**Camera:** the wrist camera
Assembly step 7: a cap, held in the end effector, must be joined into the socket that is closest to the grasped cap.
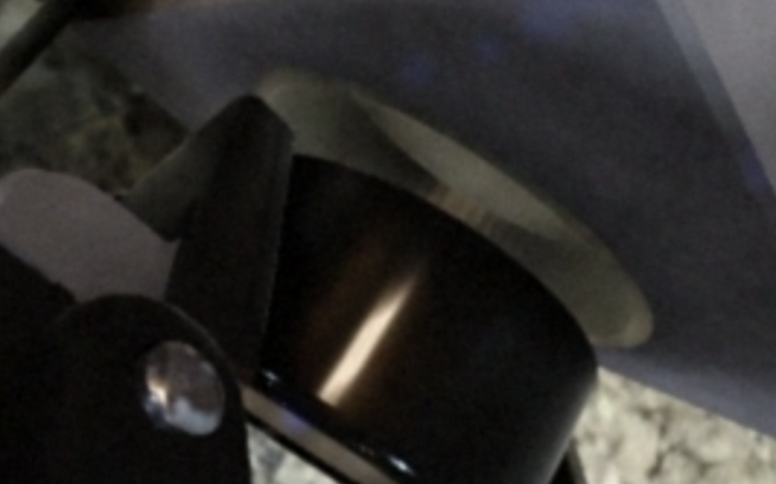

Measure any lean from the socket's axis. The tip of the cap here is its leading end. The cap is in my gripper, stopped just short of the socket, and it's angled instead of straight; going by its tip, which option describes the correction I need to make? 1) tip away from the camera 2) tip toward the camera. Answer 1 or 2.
2
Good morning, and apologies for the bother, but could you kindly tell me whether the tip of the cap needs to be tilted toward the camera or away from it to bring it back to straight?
Toward
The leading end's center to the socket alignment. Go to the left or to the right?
Left
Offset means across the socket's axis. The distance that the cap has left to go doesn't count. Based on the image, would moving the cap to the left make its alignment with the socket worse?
No
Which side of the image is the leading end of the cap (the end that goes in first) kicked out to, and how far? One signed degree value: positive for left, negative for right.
1.7°
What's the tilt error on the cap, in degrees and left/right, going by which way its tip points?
1.7° left
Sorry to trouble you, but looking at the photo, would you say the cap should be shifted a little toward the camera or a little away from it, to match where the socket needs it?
away
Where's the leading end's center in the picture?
(408, 286)
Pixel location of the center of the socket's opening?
(437, 220)
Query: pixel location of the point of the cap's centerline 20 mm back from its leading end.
(314, 440)
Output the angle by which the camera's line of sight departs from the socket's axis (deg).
74.3 degrees
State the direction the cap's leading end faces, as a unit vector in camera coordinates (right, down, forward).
[0.51, -0.78, 0.36]
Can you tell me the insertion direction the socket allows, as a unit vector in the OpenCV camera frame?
[0.55, -0.80, 0.22]
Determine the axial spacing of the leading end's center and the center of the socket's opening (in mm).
9.2 mm
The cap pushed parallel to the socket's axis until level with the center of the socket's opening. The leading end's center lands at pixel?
(450, 222)
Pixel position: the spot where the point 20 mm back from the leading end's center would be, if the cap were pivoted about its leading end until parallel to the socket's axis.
(309, 437)
